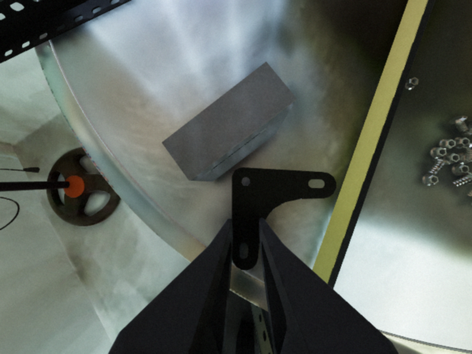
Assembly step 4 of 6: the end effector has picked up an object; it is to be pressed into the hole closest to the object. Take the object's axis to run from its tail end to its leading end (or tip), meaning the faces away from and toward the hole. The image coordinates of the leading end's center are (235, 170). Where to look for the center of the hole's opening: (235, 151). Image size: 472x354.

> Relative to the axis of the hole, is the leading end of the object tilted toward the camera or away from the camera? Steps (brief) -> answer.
If it were straight, the object would be seen about 84° from end-on
It's seen about 85° from end-on
Its tail end leans 85 - 84 = 1° away from the camera, so its leading end points toward the camera
Final answer: Toward
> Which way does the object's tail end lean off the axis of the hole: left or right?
Right
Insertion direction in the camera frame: [-0.60, -0.80, 0.07]
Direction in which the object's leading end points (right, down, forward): [-0.68, -0.73, 0.05]
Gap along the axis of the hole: 10.9 mm
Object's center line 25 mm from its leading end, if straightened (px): (255, 197)
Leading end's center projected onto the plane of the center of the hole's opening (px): (226, 158)
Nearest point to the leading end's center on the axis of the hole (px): (244, 163)
